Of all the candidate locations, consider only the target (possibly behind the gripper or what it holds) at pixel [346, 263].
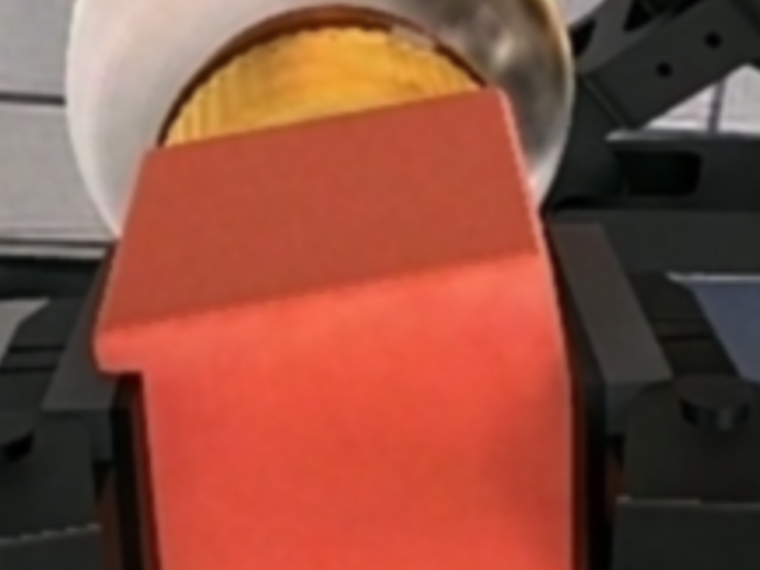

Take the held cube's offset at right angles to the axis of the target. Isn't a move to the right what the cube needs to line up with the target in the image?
No
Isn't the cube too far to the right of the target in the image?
Yes
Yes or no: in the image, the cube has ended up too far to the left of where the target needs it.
No
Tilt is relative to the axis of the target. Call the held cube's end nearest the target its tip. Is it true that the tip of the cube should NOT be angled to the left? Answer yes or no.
no
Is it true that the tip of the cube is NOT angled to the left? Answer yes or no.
yes
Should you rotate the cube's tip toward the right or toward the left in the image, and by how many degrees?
Toward the left, 3.2°
